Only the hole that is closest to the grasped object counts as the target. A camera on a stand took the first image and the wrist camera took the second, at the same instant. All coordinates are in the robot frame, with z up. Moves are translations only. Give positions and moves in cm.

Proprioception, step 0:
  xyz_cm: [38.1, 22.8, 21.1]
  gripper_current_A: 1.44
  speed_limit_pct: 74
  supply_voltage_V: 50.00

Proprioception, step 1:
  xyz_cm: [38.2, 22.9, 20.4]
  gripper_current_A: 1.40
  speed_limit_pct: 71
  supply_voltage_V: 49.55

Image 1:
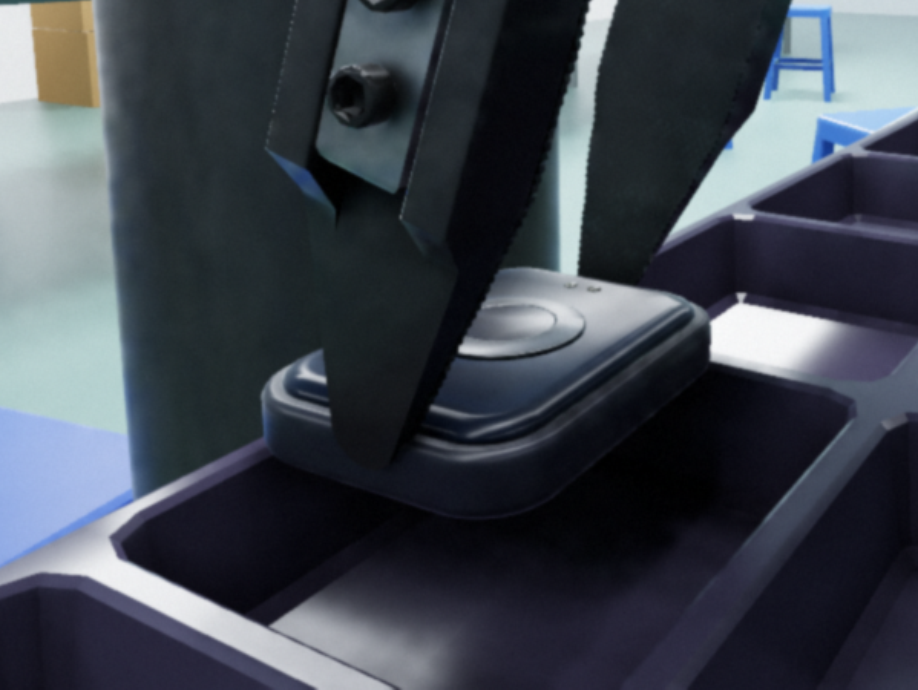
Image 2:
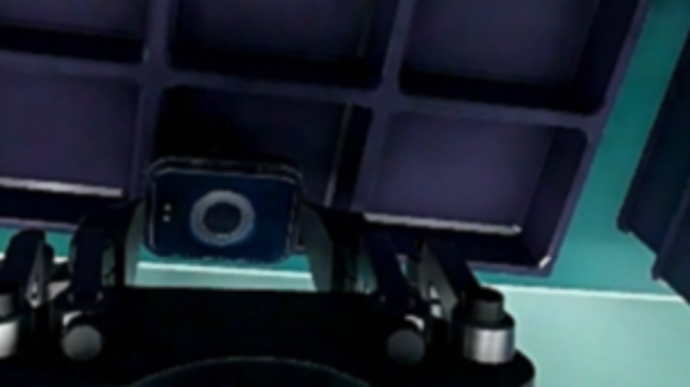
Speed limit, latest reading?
71%
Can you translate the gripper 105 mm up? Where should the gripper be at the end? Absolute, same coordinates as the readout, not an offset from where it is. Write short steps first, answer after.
Now at [38.2, 22.9, 20.4]
Move by [0.0, 0.0, 10.5]
x: 38.2 + 0.0 = 38.2
y: 22.9 + 0.0 = 22.9
z: 20.4 + 10.5 = 30.9
Answer: [38.2, 22.9, 30.9]
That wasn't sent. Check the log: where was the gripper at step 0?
[38.1, 22.8, 21.1]
